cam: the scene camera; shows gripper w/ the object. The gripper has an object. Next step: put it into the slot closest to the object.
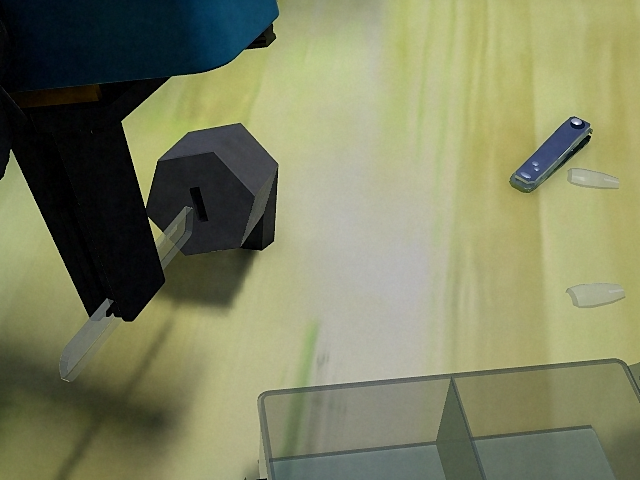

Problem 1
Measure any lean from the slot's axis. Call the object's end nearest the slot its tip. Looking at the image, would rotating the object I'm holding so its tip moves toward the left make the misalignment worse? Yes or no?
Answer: No
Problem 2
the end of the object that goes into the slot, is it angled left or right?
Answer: right
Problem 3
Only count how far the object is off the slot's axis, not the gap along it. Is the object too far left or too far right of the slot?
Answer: left
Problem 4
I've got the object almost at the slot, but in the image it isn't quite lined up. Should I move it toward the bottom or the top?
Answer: top
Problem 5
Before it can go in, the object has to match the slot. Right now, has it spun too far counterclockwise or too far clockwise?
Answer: clockwise
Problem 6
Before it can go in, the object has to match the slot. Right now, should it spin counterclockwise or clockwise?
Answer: counterclockwise
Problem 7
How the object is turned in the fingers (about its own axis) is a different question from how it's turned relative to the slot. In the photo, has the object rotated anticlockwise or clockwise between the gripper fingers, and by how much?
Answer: It has rotated 21° clockwise between the fingers.
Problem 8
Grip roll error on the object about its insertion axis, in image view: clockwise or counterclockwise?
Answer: clockwise
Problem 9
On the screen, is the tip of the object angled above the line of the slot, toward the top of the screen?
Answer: Yes
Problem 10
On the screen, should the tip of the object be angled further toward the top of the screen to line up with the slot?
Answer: No
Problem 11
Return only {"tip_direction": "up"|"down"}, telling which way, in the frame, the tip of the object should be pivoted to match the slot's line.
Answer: {"tip_direction": "down"}
